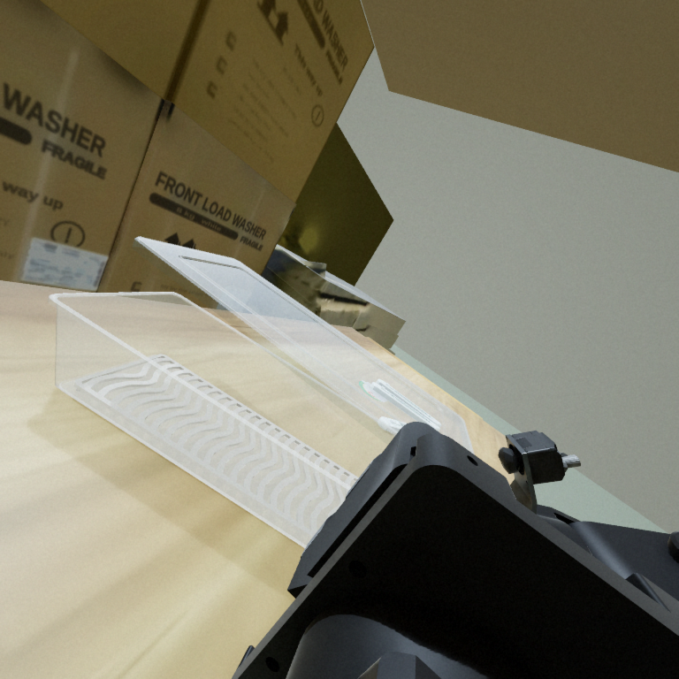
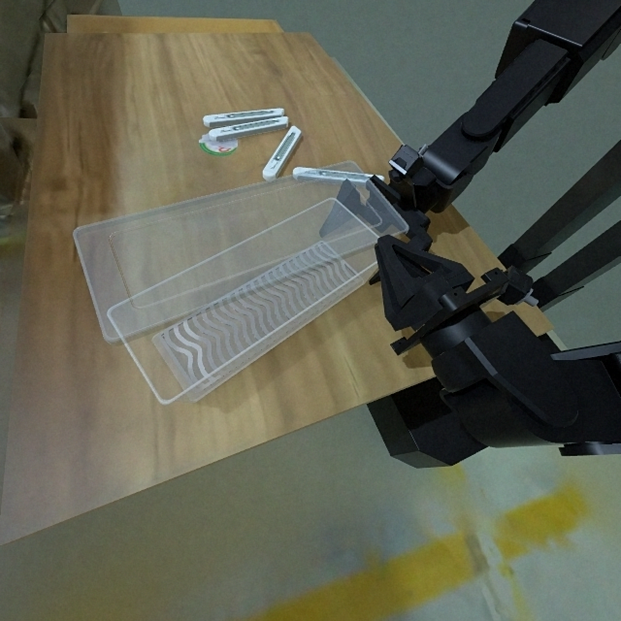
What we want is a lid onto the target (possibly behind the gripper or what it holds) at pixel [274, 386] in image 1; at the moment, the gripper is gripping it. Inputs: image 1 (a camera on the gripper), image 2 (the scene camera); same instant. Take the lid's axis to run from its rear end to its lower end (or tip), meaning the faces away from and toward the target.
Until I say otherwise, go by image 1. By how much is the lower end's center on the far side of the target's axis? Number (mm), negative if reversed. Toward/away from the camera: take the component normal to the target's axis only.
+20
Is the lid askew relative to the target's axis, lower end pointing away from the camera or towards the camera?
away
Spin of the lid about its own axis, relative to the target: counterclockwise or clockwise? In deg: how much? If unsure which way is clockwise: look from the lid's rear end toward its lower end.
10.3 degrees clockwise
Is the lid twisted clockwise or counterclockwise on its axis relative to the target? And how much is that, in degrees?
10.3 degrees clockwise
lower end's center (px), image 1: (311, 345)
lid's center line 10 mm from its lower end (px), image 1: (317, 335)
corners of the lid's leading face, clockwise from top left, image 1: (127, 244), (233, 265), (458, 425), (480, 516)
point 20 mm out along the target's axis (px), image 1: (286, 366)
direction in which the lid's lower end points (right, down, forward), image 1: [-0.51, 0.81, 0.28]
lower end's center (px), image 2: (260, 234)
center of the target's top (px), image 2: (268, 276)
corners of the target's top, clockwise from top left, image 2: (103, 310), (333, 195), (396, 250), (162, 408)
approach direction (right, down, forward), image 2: [-0.11, 0.49, 0.86]
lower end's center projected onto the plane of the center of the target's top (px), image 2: (261, 260)
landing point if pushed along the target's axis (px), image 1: (290, 382)
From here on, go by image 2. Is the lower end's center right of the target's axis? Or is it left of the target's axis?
left
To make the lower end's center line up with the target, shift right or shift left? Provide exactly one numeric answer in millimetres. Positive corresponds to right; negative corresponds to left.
+6
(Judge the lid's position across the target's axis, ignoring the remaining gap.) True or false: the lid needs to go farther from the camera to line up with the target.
False
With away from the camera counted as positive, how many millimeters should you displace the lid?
-21 mm
